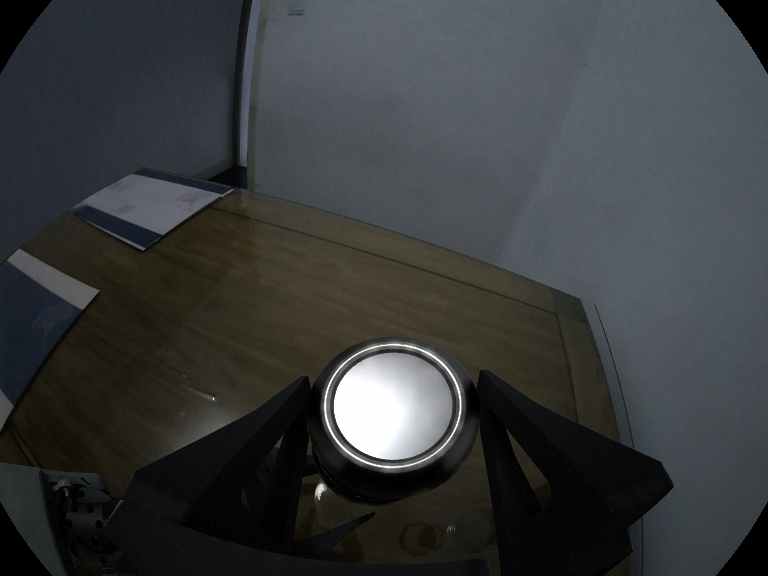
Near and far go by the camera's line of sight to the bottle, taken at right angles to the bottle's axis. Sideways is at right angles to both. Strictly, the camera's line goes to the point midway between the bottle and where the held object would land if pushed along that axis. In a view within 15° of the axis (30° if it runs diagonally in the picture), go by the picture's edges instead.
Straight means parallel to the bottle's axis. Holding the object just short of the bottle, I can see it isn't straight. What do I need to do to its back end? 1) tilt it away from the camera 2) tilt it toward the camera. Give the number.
1
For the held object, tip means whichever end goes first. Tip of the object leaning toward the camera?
No
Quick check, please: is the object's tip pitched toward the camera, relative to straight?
No
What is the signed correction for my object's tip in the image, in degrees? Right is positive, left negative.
-10°
